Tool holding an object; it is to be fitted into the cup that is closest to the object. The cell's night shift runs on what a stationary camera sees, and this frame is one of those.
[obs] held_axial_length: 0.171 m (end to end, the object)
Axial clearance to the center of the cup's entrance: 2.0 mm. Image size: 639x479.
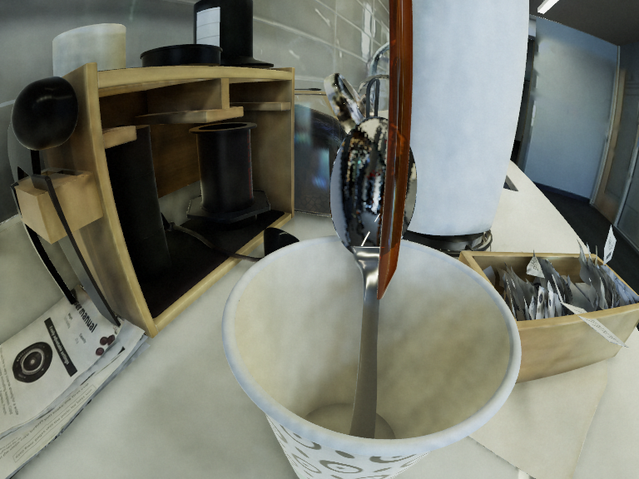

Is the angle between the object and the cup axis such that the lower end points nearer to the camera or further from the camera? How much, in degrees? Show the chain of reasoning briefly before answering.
If it were straight, the object would be seen about 52° from end-on
It's seen about 55° from end-on
Its top leans 55 - 52 = 3° further from the camera, so its lower end points nearer to the camera
Answer: 3 degrees nearer

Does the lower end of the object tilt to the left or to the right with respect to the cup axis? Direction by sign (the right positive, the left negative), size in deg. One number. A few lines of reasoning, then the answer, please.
Lower end at (380, 297)
50 mm back along its center line: (396, 112)
If it were straight, that would be at (407, 113)
The difference has a component of 11.9 px to the left
At about 4.48 px/mm, that's 11.9 / 4.48 = 2.7 mm
Its top leans asin(2.7 / 50) = 3° that way, so its lower end points to the right
Answer: 3
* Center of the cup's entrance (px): (379, 303)
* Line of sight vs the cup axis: 50 degrees
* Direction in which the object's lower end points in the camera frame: [0.00, 0.91, 0.42]
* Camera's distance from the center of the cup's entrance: 8.7 cm
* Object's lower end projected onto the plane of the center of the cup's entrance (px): (379, 303)
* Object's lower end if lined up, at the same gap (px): (380, 298)
